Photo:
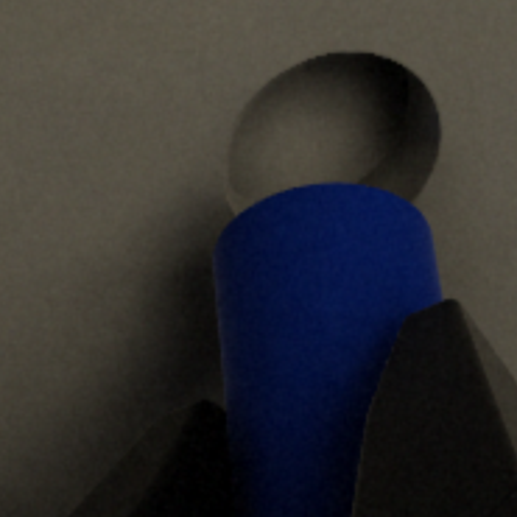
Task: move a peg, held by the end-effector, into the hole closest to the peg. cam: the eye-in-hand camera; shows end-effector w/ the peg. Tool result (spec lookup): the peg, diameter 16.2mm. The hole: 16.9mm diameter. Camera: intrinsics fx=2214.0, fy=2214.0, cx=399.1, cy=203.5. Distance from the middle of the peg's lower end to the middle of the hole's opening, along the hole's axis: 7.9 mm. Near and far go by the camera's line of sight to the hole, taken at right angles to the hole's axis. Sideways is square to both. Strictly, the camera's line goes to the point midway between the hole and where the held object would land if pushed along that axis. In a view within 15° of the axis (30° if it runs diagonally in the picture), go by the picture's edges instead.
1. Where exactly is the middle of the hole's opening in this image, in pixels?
[333, 155]
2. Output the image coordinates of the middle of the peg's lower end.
[322, 248]
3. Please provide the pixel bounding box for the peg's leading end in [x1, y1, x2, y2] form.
[212, 178, 432, 313]
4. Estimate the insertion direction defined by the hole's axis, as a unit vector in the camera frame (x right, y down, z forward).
[-0.34, -0.51, 0.79]
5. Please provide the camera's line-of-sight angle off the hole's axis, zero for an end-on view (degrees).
36°
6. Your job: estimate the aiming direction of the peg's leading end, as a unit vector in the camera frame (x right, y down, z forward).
[-0.12, -0.78, 0.62]
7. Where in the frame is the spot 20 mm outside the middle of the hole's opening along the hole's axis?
[424, 299]
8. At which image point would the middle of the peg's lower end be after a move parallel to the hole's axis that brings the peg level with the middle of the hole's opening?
[290, 193]
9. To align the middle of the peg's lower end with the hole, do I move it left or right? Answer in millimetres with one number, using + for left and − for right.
-4.3
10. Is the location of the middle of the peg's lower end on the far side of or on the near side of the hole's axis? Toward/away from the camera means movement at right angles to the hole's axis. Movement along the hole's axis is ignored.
Far side
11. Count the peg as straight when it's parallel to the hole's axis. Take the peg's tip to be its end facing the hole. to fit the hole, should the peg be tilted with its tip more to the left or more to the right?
left
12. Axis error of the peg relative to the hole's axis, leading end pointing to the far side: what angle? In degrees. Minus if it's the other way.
-12
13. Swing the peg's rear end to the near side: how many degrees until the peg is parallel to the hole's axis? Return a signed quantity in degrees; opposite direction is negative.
12
